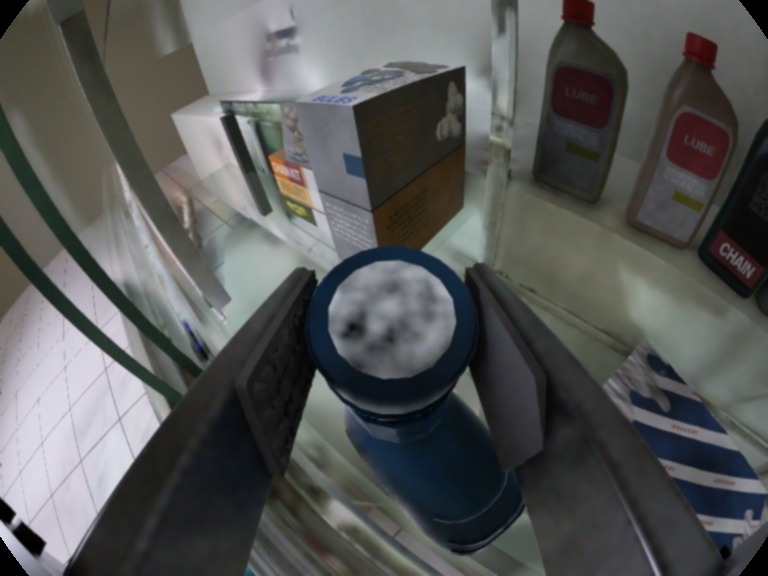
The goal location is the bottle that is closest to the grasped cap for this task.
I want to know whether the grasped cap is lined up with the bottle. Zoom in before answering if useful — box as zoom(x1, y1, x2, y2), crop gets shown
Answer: zoom(270, 290, 500, 520)
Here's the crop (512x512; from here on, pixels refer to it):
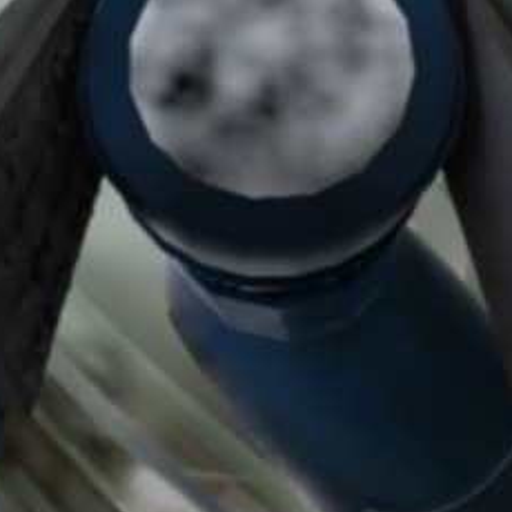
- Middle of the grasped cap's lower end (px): (271, 129)
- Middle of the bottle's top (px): (277, 183)
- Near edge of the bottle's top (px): (303, 304)
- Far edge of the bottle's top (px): (256, 79)
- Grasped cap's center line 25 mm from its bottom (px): (271, 56)
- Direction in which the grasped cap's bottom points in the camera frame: [0.02, 0.46, 0.89]
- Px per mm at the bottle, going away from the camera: 6.4
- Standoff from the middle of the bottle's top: 9.7 mm
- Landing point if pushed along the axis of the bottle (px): (278, 162)
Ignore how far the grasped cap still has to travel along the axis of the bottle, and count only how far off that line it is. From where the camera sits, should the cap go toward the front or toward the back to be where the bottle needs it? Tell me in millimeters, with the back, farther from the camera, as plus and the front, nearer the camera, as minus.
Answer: -3.2 mm
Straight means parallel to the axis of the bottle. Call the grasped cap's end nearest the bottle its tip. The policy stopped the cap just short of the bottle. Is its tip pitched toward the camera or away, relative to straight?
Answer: Its tip is pitched away from the camera.
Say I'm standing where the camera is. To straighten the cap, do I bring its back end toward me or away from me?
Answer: Away
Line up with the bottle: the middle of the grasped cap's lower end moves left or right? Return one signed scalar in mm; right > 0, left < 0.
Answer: -0.6
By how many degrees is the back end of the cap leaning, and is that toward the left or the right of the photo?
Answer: 3°, toward the right.
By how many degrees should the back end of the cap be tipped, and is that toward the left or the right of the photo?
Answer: 3°, toward the left.
